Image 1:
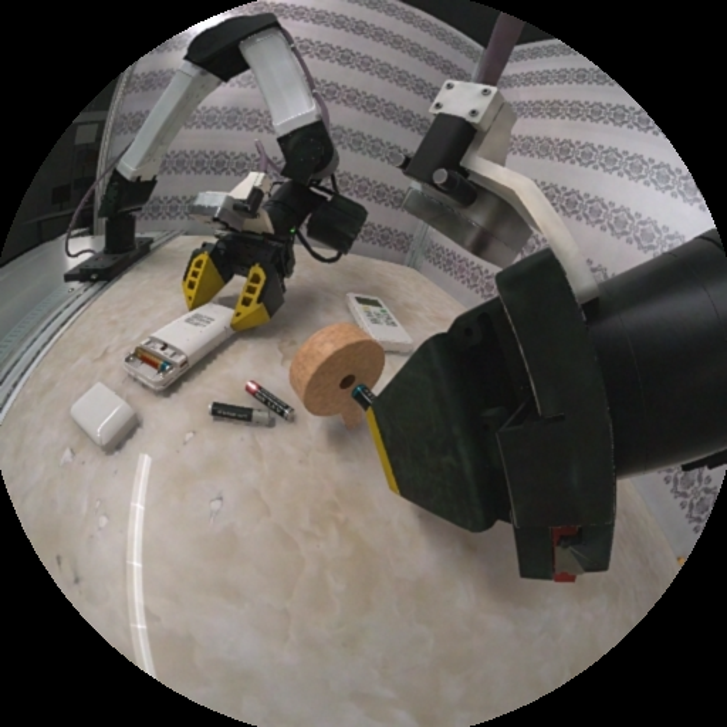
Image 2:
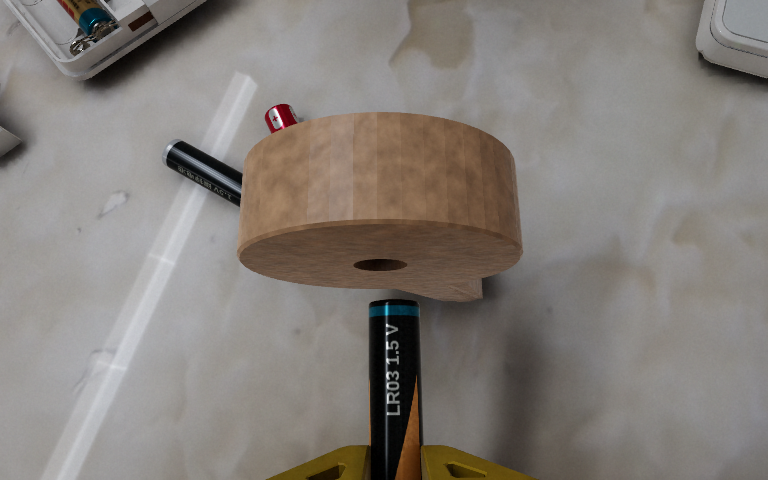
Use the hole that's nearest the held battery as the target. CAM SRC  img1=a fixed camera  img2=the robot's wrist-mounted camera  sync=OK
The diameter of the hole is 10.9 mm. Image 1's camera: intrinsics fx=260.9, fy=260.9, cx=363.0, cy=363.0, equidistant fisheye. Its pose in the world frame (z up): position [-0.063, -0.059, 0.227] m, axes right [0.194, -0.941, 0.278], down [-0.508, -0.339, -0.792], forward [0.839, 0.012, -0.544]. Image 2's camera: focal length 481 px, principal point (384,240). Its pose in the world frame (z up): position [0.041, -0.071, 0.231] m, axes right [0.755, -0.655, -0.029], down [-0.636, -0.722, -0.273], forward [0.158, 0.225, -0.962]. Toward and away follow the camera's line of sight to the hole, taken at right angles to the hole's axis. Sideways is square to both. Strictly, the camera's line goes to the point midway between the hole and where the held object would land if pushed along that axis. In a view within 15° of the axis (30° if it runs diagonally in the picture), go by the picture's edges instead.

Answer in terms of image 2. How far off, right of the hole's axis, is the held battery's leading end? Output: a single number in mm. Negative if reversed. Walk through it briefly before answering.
Leading end at (393,300), hole at (380,265)
Gap along the axis ≈ 7.0 mm
Pushed straight in, it lands at (393,266)
Its miss has a component of 13.0 px right
Scale that way ≈ 4.96 px/mm
Offset = 13.0 / 4.96 = 2.6 mm
Answer: 2.6
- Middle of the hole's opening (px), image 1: (347,381)
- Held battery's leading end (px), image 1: (357,390)
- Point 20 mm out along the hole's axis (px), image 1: (369,405)
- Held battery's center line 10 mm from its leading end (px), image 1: (368,402)
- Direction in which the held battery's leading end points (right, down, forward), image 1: [-0.59, -0.59, 0.55]
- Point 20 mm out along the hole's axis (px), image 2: (381,368)
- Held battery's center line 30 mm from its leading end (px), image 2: (396,465)
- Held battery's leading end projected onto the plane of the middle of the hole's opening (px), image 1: (350,382)

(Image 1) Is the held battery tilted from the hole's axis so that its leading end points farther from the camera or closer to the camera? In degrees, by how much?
0°
